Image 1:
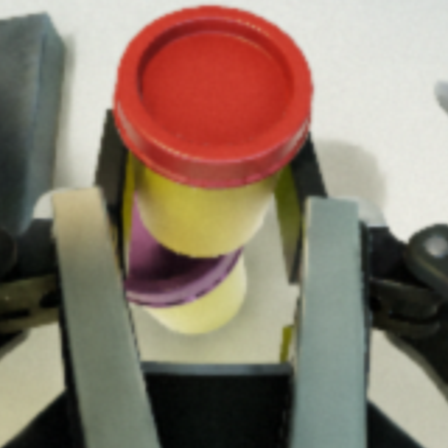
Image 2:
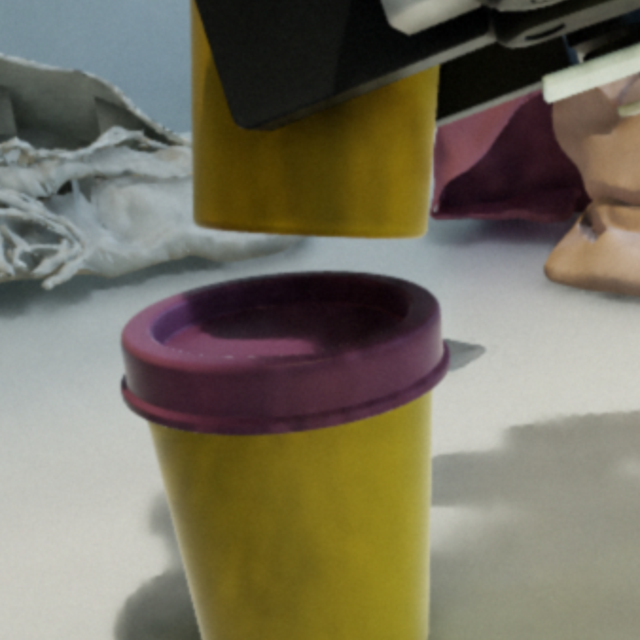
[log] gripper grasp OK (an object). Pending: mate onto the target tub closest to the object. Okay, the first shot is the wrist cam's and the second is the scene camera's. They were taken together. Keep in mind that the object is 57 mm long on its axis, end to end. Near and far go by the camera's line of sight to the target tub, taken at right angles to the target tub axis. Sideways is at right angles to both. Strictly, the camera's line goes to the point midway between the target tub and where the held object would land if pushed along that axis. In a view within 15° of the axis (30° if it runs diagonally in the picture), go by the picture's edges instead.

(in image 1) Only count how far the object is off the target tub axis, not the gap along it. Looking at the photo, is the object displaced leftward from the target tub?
No
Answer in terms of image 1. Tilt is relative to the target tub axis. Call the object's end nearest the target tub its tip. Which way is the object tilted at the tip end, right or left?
Left
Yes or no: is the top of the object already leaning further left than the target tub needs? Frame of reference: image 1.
no
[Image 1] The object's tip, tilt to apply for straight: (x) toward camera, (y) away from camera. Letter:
x
